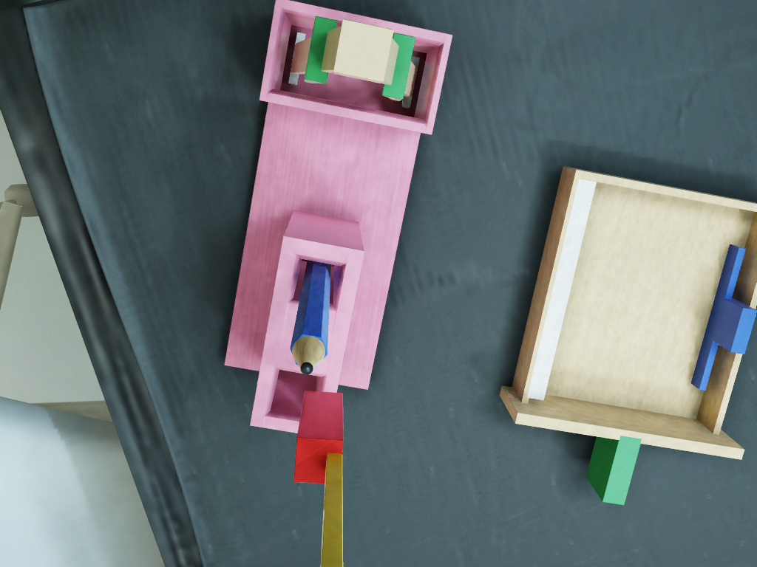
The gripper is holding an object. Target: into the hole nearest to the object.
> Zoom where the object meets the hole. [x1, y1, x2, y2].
[220, 320, 400, 500]
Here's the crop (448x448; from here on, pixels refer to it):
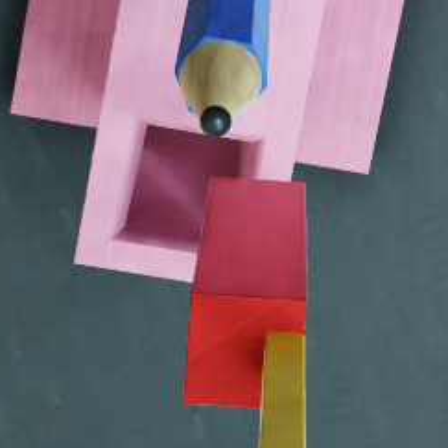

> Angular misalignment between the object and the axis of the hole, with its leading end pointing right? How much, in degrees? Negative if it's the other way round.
1
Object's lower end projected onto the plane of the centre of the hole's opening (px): (257, 167)
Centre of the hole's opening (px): (188, 188)

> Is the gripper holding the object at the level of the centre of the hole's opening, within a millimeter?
No
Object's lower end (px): (255, 224)
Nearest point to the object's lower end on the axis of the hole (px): (179, 247)
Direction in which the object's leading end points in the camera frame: [-0.05, -0.12, 0.99]

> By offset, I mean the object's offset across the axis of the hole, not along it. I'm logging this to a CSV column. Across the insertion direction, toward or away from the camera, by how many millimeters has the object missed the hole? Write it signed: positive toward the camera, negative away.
4.9

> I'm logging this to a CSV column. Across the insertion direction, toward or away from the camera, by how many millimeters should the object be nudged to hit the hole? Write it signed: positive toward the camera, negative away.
-4.9
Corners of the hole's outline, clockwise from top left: (135, 117), (262, 139), (239, 258), (113, 237)
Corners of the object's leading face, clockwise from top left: (210, 175), (306, 182), (298, 273), (204, 267)
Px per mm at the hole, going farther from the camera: 5.5

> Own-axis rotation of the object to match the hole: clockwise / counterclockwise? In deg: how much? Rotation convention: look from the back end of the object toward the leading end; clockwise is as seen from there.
Clockwise, 6°

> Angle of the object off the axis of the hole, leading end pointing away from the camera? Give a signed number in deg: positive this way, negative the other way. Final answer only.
5
